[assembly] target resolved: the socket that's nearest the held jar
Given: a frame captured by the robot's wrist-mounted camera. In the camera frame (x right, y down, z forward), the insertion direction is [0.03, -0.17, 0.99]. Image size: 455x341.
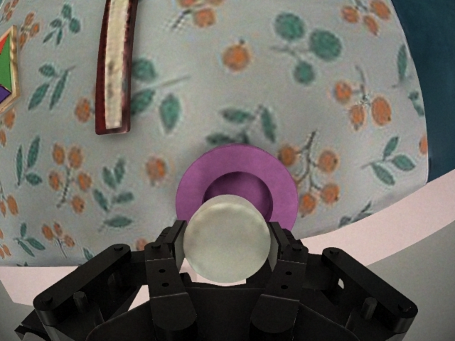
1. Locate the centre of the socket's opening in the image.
(237, 208)
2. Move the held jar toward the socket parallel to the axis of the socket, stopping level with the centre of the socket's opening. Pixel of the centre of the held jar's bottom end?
(227, 218)
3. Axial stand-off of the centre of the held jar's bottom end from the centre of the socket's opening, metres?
0.0210 m
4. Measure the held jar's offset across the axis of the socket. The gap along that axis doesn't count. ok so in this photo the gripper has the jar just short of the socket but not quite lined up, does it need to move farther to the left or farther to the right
farther to the right
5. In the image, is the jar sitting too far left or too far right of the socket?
Left
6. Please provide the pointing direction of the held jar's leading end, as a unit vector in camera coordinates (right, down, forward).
[0.02, -0.15, 0.99]
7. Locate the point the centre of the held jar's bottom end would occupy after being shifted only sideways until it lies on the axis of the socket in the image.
(237, 218)
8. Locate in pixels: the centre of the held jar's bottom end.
(226, 228)
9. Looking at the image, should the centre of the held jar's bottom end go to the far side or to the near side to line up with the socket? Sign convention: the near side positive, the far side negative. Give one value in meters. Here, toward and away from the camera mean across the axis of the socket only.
0.0085
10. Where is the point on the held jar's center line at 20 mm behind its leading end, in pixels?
(226, 240)
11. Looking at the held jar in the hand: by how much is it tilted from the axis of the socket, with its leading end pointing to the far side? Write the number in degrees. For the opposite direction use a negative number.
1.3
